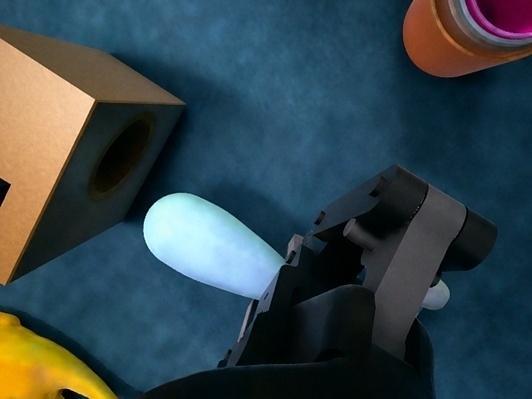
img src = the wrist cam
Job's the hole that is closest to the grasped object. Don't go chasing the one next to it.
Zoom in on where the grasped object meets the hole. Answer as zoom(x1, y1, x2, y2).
zoom(50, 70, 320, 340)
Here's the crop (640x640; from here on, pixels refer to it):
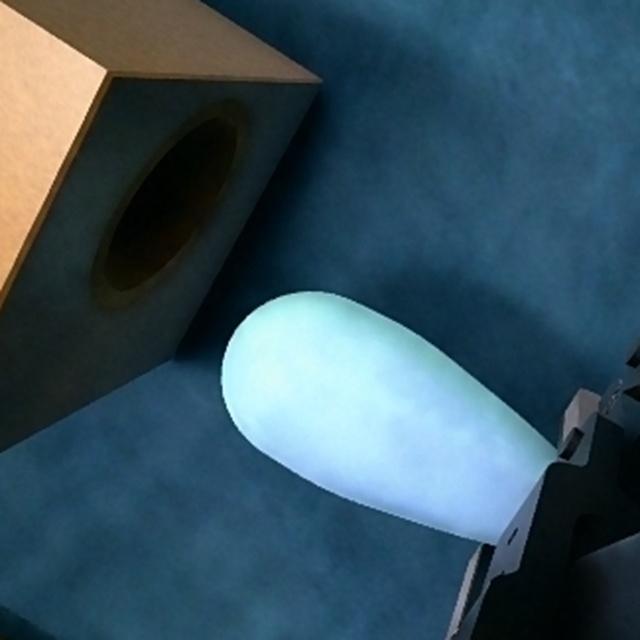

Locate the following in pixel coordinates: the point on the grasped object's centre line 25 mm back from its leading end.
(360, 404)

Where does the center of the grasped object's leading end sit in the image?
(234, 334)

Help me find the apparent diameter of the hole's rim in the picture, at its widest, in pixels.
208

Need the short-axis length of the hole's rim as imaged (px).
70

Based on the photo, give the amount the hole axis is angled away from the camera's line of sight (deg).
71

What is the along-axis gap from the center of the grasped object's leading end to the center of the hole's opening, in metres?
0.0182

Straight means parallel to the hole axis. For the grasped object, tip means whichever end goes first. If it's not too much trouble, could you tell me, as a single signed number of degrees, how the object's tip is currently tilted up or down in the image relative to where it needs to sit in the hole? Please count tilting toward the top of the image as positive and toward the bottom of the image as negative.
-4°

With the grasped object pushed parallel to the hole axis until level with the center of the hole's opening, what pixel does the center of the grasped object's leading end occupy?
(146, 278)

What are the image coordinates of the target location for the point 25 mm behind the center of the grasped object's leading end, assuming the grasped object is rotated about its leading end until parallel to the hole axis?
(354, 412)

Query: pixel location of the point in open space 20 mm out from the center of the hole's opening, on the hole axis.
(275, 270)

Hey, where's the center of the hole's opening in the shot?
(174, 205)

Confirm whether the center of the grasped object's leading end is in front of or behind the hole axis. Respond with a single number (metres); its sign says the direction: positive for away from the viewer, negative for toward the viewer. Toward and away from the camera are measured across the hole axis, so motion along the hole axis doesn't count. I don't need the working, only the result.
+0.0101

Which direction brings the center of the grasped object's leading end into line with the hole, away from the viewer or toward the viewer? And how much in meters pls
0.0101 m toward

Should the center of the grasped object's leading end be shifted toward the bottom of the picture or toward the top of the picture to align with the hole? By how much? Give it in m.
0.0129 m up

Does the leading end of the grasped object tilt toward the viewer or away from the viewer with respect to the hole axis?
toward

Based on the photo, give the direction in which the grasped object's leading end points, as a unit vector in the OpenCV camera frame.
[-0.86, -0.49, -0.12]
